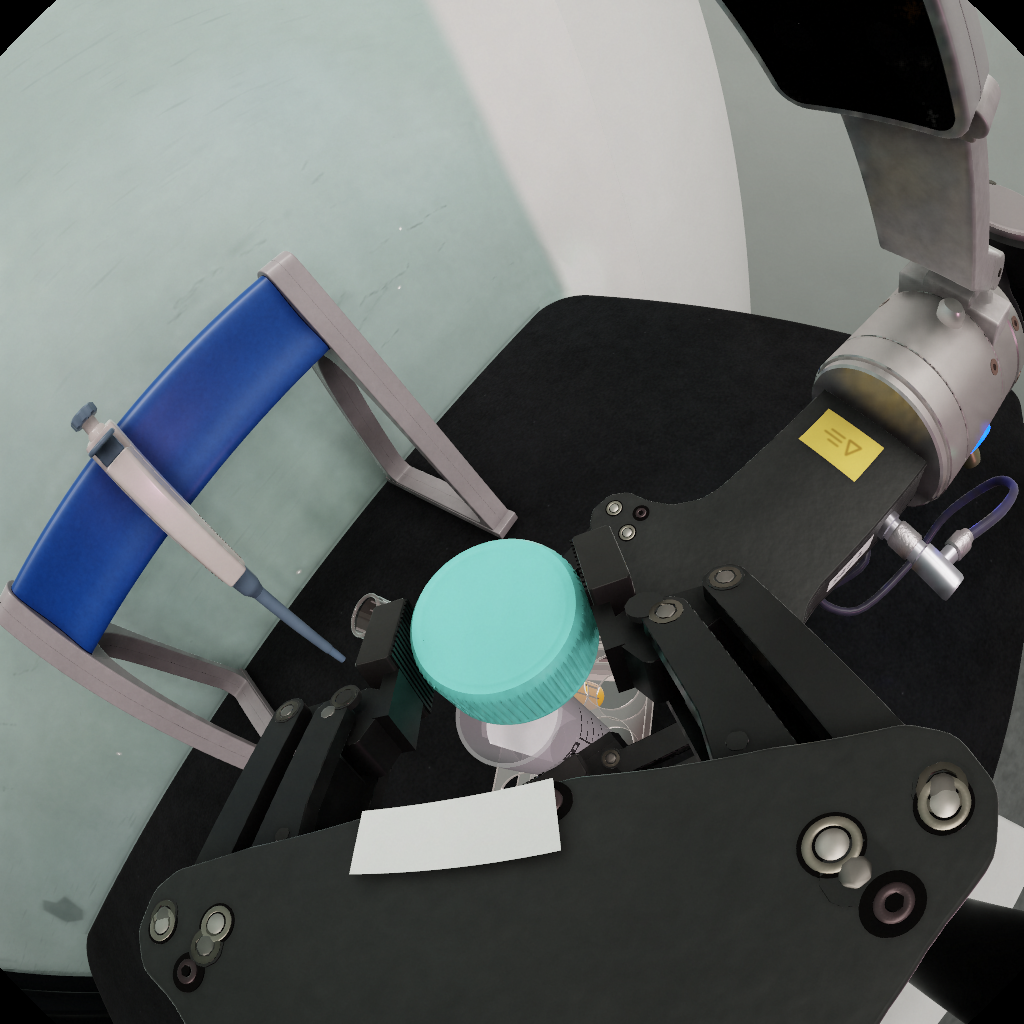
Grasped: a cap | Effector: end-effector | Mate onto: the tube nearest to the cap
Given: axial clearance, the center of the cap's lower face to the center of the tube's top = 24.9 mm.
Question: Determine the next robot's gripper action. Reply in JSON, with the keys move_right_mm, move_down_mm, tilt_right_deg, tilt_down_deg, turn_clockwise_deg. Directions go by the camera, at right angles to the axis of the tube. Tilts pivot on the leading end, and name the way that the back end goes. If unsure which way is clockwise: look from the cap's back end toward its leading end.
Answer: {"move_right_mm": -10.9, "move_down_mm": 8.3, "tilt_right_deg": -2, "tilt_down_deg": 4, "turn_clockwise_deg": 0}
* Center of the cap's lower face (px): (513, 642)
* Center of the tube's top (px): (506, 711)
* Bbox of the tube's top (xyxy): [455, 658, 561, 768]
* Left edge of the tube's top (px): (454, 714)
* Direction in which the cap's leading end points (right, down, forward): [0.31, 0.62, 0.72]
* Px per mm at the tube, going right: 3.8
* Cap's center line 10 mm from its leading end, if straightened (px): (494, 624)
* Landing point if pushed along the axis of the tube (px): (548, 675)
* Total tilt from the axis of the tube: 4 degrees
